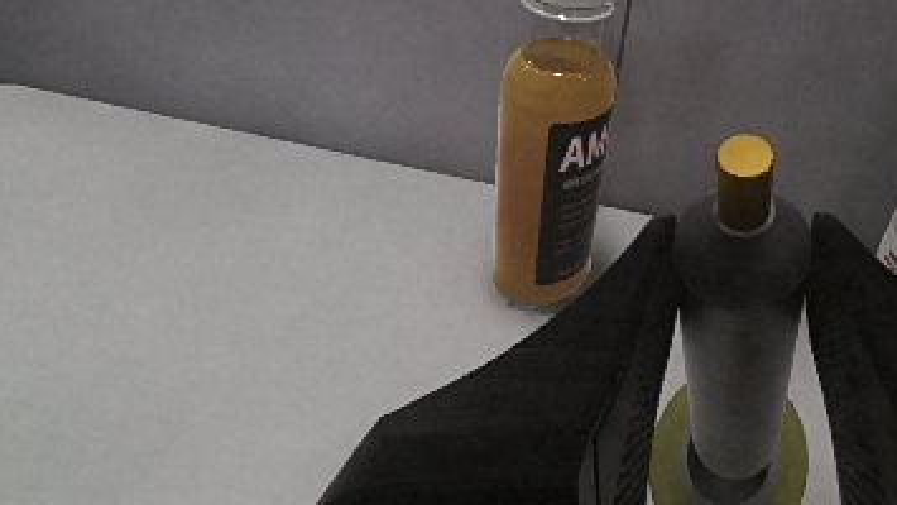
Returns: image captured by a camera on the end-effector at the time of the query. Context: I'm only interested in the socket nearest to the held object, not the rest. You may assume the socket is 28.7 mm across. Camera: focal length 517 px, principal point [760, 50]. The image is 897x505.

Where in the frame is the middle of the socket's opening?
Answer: [729, 452]
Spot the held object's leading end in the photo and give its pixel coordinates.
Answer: [736, 424]
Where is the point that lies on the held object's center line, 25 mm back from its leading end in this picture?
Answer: [737, 392]
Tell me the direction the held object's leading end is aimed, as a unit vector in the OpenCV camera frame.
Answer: [-0.04, 0.80, 0.59]
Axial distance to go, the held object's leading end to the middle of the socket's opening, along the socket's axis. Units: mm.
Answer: Hard to tell from nearly end-on: probably 6 to 30 mm. A side view would help.
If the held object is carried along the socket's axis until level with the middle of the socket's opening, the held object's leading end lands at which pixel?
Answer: [734, 451]
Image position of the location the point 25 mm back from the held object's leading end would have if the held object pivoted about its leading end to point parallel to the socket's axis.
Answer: [738, 394]
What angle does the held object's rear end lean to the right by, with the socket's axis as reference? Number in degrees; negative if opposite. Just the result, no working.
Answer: -1
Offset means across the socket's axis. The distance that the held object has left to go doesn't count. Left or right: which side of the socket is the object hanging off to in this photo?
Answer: right
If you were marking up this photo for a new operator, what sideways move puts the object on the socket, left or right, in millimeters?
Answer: Left, 2.0 mm
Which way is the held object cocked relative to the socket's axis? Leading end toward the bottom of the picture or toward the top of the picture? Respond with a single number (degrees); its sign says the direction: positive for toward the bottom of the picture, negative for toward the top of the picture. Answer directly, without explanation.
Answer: 1
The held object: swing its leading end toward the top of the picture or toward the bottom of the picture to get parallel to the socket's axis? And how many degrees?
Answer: Up, 1°
